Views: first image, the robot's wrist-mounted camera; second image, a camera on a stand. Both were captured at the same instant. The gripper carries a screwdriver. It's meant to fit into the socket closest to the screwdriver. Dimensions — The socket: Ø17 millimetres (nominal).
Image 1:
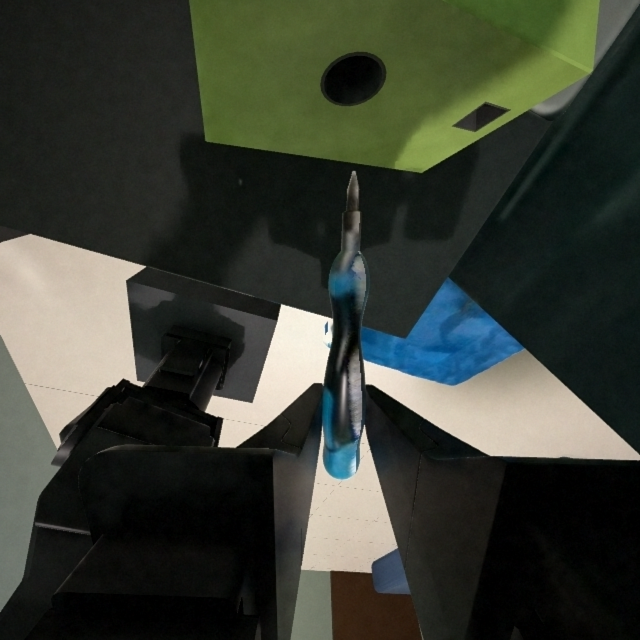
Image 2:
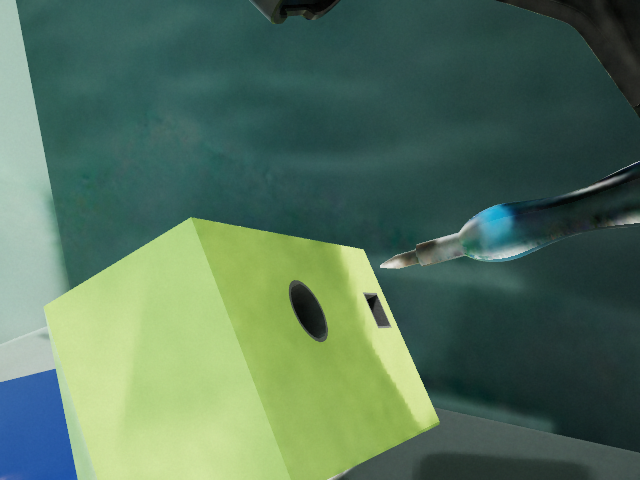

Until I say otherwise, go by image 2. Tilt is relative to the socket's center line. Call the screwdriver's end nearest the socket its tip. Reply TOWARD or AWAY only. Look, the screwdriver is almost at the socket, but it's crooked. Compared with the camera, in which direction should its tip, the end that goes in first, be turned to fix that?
TOWARD
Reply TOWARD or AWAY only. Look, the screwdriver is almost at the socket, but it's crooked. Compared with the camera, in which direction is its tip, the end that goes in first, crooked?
AWAY
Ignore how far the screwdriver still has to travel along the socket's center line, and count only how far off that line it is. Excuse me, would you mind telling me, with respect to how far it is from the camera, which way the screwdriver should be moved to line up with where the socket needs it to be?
Farther from the camera
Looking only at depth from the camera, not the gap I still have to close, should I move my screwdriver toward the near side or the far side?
Toward the far side.
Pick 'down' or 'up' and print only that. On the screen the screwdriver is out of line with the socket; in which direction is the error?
up
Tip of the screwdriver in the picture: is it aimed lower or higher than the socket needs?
higher
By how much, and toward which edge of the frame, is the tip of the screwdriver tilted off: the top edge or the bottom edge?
12° toward the top edge
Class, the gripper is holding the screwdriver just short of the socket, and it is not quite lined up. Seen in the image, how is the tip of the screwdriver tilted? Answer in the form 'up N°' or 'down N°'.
up 12°
